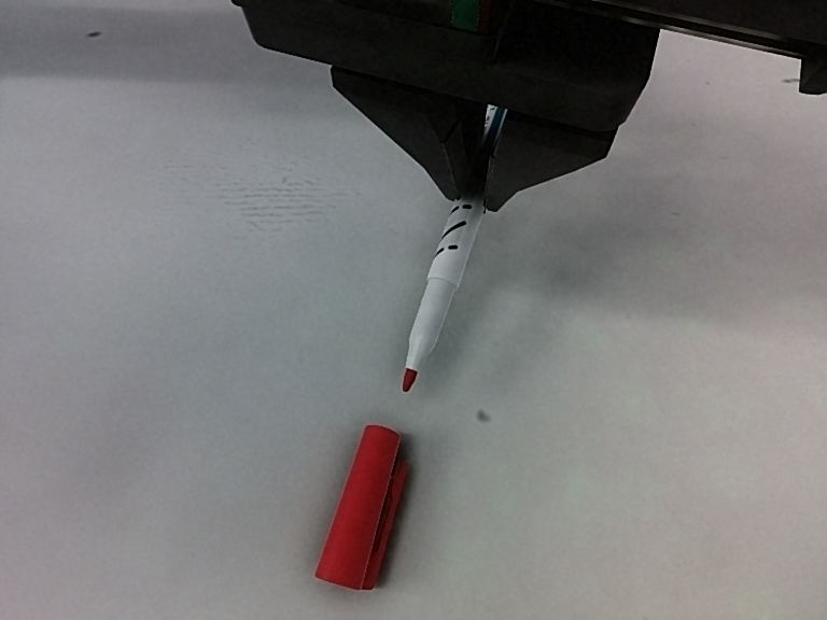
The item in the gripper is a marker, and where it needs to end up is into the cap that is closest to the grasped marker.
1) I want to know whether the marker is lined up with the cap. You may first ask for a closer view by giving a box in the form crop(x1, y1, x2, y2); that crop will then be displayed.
crop(300, 300, 470, 470)
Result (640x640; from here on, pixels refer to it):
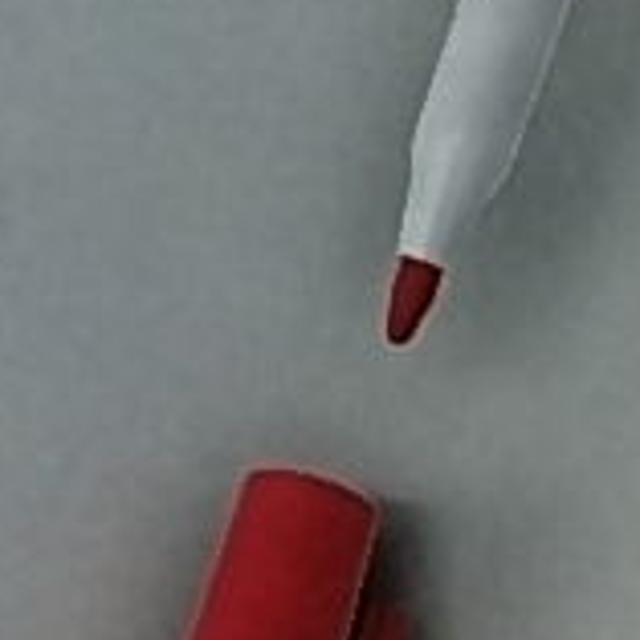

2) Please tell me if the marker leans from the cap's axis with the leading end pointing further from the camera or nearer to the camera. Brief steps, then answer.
Leading end at (394, 345)
20 mm back along its center line: (477, 107)
If it were straight, that would be at (458, 125)
The difference has a component of 29.0 px nearer to the camera
At about 5.91 px/mm, that's 29.0 / 5.91 = 4.9 mm
Its tail end leans asin(4.9 / 20) = 14° that way, so its leading end points further from the camera
=> Further

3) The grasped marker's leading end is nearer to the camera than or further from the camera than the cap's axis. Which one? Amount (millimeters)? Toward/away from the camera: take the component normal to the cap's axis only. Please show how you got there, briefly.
Leading end at (394, 345), cap at (311, 495)
Gap along the axis ≈ 10.7 mm
Pushed straight in, it lands at (356, 476)
Its miss has a component of 30.9 px nearer to the camera
Scale that way ≈ 3.85 px/mm
Offset = 30.9 / 3.85 = 8.0 mm
=> Nearer, 8.0 mm

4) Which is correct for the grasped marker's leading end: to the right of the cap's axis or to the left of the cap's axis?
Right

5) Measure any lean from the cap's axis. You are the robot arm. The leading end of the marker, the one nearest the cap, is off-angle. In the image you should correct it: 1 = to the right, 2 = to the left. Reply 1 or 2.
1

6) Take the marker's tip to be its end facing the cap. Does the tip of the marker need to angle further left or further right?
Further right
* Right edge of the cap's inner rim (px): (370, 512)
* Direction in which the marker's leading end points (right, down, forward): [-0.32, 0.90, -0.29]
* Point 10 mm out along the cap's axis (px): (347, 377)
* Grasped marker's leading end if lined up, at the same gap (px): (349, 369)
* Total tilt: 15°
